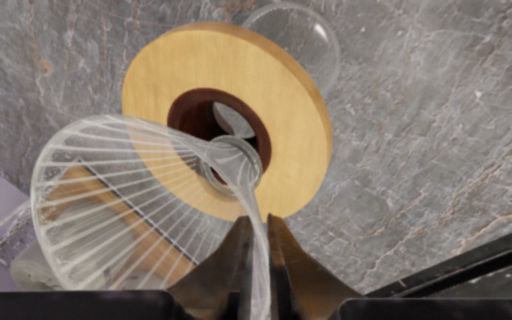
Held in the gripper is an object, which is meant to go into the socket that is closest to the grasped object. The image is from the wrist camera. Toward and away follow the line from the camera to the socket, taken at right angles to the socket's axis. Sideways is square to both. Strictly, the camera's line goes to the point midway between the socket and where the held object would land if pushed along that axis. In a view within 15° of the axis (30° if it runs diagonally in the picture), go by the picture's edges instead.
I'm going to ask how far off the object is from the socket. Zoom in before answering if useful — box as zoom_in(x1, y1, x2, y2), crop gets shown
zoom_in(100, 10, 400, 310)
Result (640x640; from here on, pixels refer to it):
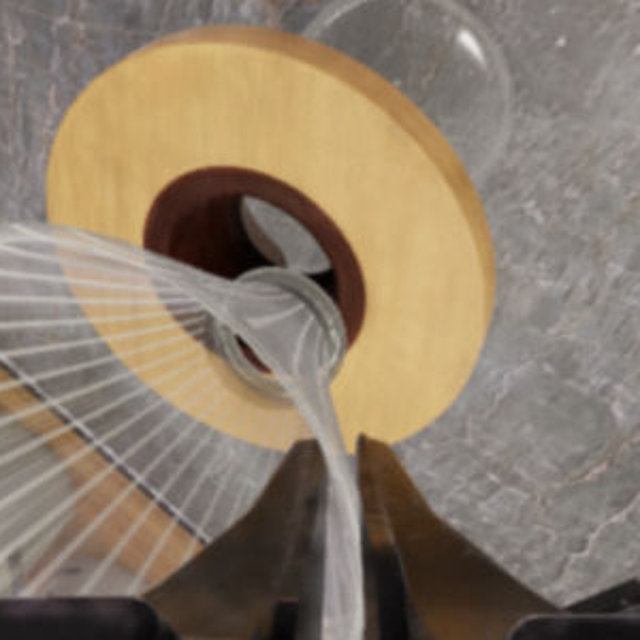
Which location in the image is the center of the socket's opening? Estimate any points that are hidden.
(250, 278)
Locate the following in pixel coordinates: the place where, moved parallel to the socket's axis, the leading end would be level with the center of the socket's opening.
(302, 302)
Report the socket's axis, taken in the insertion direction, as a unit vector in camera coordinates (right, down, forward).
[0.35, -0.56, 0.75]
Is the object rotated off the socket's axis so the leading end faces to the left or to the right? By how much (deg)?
right, 7 degrees
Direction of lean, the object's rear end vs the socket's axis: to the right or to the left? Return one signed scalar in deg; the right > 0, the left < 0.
-7
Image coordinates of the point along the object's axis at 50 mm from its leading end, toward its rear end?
(176, 429)
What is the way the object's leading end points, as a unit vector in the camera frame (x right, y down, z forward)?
[0.35, -0.36, 0.86]
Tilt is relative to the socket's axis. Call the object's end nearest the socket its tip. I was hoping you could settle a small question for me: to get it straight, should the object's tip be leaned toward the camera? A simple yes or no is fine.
Yes
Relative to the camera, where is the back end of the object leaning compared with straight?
Toward the camera
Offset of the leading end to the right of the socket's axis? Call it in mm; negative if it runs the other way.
14.2
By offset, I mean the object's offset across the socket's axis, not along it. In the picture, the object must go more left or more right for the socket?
More left
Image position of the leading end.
(281, 332)
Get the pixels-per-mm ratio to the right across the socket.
4.0
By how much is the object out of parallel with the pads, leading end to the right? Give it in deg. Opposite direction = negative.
20
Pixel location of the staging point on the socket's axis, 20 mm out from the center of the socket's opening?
(214, 323)
